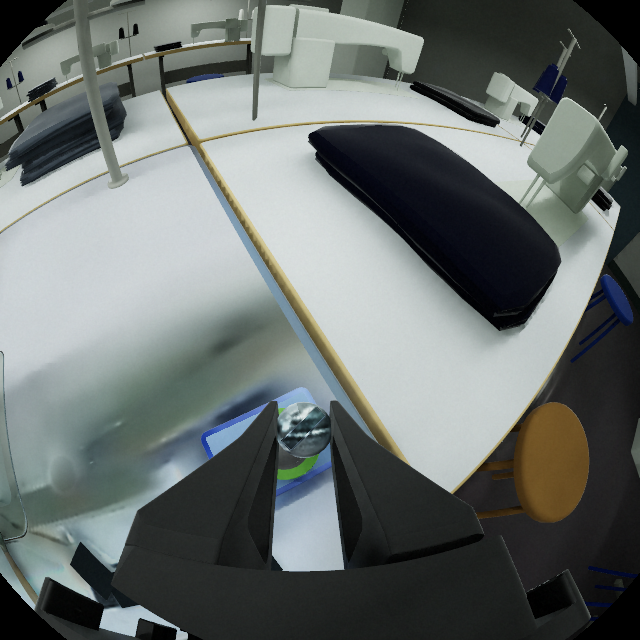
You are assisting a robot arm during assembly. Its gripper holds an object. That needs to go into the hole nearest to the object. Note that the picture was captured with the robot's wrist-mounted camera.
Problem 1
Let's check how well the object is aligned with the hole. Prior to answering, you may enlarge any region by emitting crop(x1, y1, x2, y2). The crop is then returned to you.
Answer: crop(240, 390, 360, 510)
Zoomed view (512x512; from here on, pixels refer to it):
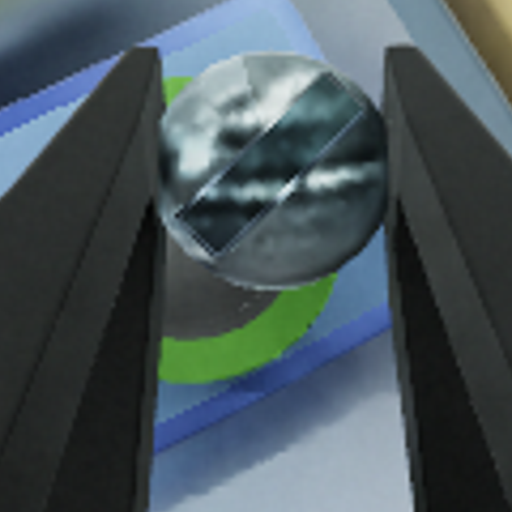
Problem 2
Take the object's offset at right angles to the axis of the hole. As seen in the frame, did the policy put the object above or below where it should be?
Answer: Above
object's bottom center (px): [273, 178]
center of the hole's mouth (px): [185, 228]
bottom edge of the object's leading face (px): [271, 290]
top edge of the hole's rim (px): [189, 131]
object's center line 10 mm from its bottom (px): [272, 166]
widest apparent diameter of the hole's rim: 201 px
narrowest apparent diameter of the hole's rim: 192 px
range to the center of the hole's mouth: 14.6 cm
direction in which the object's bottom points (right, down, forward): [-0.05, 0.49, 0.87]
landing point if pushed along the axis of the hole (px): [255, 203]
